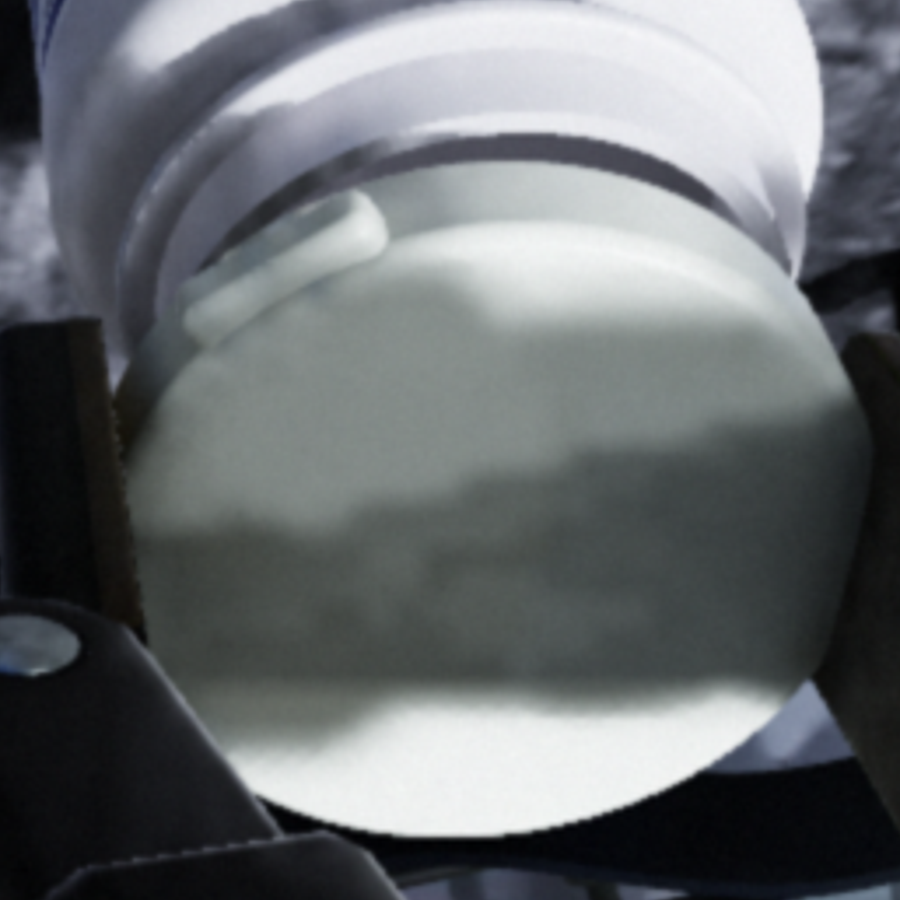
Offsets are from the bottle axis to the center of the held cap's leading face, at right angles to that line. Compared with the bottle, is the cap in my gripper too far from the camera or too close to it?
It's too far from the camera.
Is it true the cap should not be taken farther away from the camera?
Yes
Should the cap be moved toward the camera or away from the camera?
toward the camera
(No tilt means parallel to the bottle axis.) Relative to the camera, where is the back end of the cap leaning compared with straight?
Toward the camera
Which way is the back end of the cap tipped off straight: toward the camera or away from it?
The back end is tipped toward the camera.
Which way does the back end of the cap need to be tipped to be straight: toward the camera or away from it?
The back end needs to be tipped away from the camera.
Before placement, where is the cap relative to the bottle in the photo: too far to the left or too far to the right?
It's too far to the left.
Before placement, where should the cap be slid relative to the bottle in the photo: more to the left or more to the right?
It should be slid more to the right.
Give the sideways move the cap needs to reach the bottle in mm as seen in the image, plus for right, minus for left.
+2.4 mm
